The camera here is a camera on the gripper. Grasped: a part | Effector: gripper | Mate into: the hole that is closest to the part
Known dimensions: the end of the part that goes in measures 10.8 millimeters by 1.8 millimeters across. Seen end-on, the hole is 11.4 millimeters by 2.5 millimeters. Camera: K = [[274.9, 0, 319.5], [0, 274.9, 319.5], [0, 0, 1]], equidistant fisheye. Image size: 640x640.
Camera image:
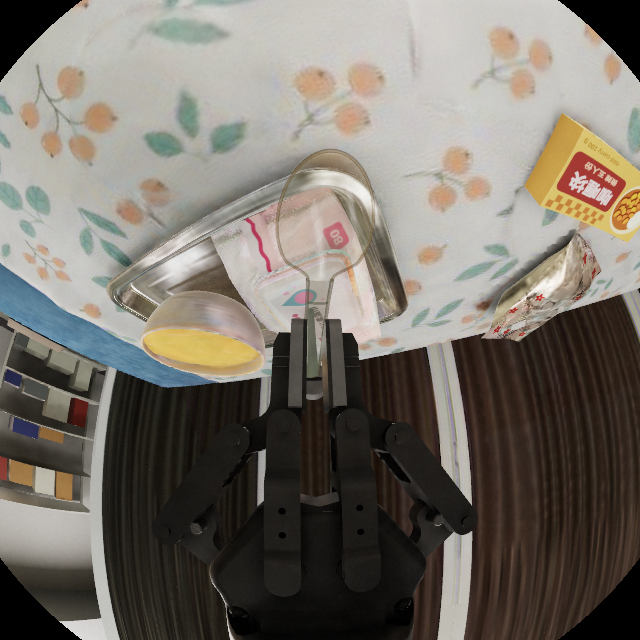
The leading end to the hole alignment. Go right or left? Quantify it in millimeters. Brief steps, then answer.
Leading end at (309, 377), hole at (313, 378)
Gap along the axis ≈ 1.6 mm
Pushed straight in, it lands at (309, 378)
Its miss has a component of 3.5 px left
Scale that way ≈ 1.62 px/mm
Offset = 3.5 / 1.62 = 2.2 mm
Answer: 2.2 mm right
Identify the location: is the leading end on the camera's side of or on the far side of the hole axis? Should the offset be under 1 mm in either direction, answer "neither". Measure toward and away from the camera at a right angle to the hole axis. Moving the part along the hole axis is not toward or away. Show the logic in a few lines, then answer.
Leading end at (309, 377), hole at (313, 378)
Gap along the axis ≈ 1.6 mm
Pushed straight in, it lands at (309, 378)
Its miss has a component of 0.4 px away from the camera
Scale that way ≈ 1.54 px/mm
Offset = 0.4 / 1.54 = 0.3 mm
Answer: neither
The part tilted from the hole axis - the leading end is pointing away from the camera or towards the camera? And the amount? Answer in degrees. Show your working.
If it were straight, the part would be seen about 17° from end-on
It's seen about 24° from end-on
Its back end leans 24 - 17 = 7° away from the camera, so its leading end points towards the camera
Answer: 7° towards
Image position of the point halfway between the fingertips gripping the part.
(315, 341)
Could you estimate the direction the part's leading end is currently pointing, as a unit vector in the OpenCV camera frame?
[-0.07, 0.58, 0.81]
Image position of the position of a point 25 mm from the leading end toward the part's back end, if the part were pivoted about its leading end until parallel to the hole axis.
(311, 363)
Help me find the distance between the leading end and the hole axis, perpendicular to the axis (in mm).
2.1
